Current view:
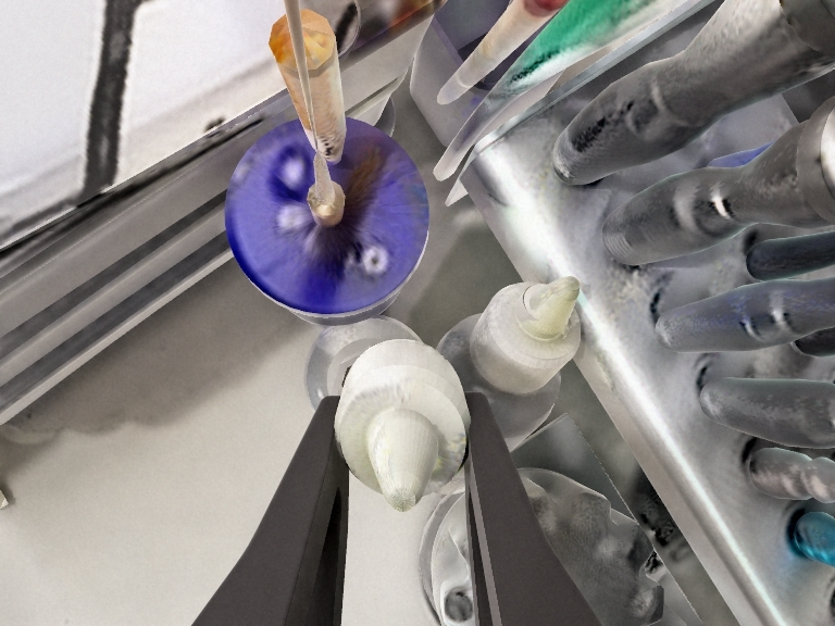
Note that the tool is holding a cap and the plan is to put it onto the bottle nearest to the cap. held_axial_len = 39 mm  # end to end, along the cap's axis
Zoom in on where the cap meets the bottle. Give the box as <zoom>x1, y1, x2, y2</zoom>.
<zoom>270, 270, 520, 520</zoom>
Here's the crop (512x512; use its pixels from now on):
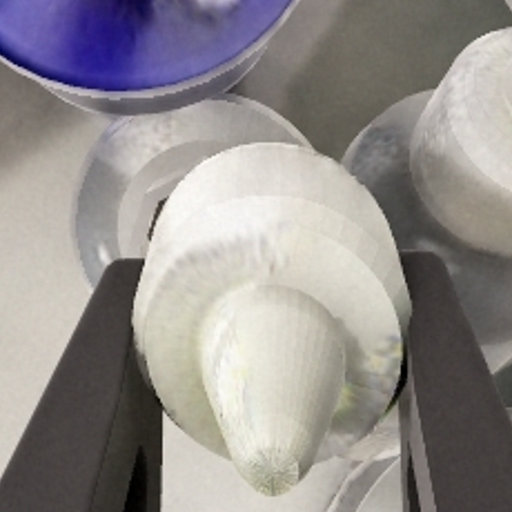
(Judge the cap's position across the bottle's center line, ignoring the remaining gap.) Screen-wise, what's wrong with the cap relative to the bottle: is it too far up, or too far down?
It's too far up on the screen.
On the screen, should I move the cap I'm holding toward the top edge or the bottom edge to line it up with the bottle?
bottom
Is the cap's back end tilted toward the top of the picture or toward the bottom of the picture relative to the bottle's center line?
Down
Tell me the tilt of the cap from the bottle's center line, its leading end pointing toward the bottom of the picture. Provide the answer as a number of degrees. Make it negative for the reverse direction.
-12
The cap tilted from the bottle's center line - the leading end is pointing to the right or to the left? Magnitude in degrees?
4 degrees right
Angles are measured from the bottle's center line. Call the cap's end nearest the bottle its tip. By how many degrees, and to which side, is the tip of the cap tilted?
4° to the right
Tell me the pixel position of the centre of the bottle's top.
(209, 249)
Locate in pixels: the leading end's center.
(273, 258)
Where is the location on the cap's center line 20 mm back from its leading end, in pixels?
(267, 343)
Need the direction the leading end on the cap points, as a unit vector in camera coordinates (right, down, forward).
[0.00, -0.20, 0.98]
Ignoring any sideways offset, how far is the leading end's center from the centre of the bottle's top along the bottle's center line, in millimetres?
Can't tell exactly from nearly end-on: probably 7 to 22 mm. A look from the side would help.
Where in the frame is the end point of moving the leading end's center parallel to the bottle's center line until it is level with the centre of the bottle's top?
(264, 235)
